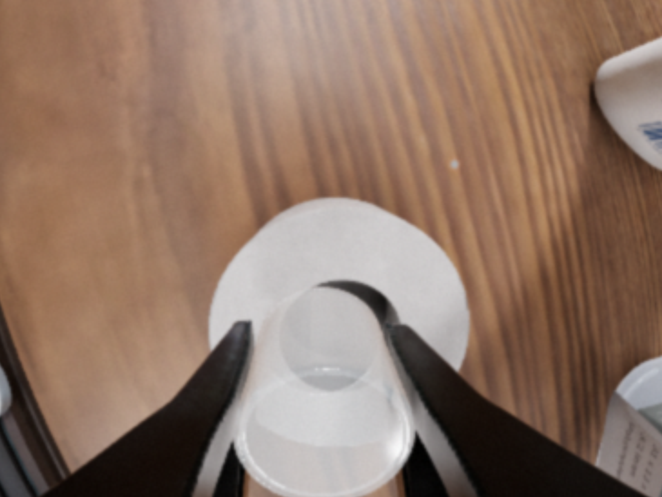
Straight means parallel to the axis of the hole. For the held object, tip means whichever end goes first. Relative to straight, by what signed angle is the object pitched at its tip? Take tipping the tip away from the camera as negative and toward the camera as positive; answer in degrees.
+3°

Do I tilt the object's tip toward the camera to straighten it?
No.

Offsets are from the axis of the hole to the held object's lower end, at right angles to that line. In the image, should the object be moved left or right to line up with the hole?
Right

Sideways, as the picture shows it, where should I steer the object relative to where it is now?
Further right

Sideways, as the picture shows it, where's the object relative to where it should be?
Too far left
